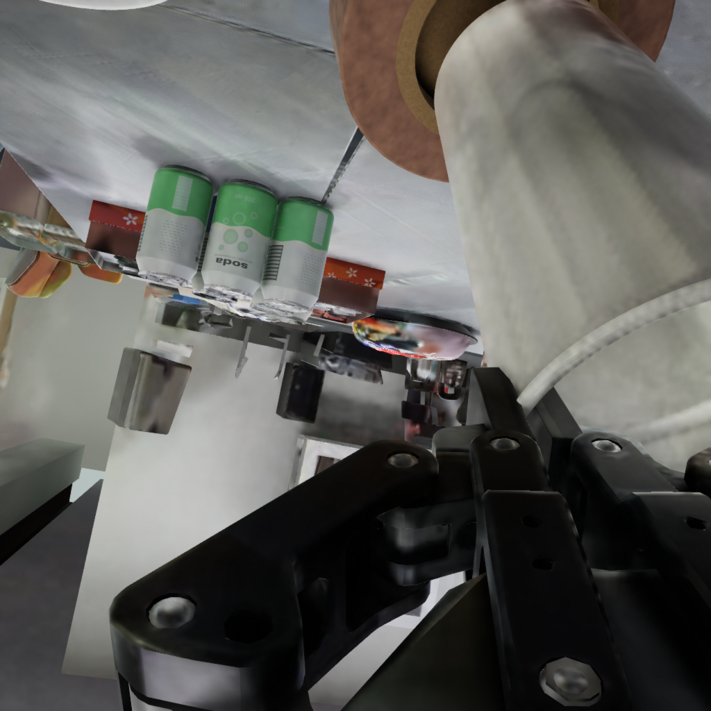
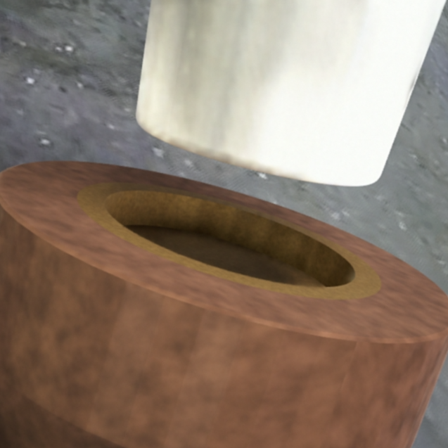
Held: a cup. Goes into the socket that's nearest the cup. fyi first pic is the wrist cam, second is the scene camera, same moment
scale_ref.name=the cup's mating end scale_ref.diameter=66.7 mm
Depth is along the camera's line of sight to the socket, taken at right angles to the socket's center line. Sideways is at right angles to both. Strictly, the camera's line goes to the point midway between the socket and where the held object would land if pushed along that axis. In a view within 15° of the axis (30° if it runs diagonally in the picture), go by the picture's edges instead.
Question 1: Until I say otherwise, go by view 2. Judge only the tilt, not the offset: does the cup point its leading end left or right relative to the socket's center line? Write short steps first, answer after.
Leading end at [256, 152]
30 mm back along its center line: [284, 38]
If it were straight, that would be at [290, 39]
The difference has a component of 5.8 px left
At about 3.93 px/mm, that's 5.8 / 3.93 = 1.5 mm
Its rear end leans asin(1.5 / 30) = 3° that way, so its leading end points right
Answer: Right

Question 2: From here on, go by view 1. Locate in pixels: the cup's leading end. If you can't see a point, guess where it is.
[523, 83]

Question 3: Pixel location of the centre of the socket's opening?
[506, 49]

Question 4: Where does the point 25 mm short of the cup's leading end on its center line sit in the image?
[544, 122]

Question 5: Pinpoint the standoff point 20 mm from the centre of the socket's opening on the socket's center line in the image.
[521, 78]

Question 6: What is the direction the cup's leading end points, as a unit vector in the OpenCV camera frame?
[-0.12, -0.76, 0.64]

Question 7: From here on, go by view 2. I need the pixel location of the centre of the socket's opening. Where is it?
[230, 234]

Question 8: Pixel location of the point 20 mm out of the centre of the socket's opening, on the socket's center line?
[252, 163]

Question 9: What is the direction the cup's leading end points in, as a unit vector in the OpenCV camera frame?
[-0.23, 0.94, 0.23]

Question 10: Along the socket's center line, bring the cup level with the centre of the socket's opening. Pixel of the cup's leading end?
[231, 234]

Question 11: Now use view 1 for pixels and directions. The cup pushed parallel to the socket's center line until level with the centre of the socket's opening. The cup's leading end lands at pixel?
[506, 49]

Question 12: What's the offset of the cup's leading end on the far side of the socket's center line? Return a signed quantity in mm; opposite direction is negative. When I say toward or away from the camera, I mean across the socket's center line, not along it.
0.1

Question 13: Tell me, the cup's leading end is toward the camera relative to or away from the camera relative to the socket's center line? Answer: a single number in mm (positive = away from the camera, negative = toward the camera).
0.1
